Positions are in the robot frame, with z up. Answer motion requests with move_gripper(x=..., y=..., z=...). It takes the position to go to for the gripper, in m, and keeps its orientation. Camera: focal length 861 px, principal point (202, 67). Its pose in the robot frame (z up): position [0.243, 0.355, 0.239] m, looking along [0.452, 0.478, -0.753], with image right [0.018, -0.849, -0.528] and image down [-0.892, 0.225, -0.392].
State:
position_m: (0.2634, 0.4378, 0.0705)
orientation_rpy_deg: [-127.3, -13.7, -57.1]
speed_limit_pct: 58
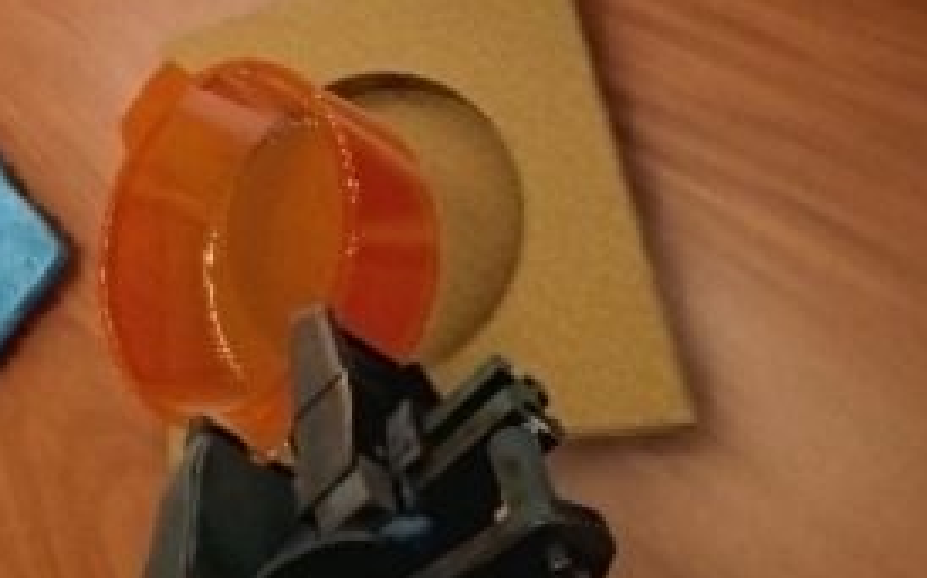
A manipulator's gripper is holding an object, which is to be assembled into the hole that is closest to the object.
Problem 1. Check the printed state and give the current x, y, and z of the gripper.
(0.2634, 0.4378, 0.0705)

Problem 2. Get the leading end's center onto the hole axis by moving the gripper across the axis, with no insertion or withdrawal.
move_gripper(x=0.2766, y=0.4284, z=0.0705)
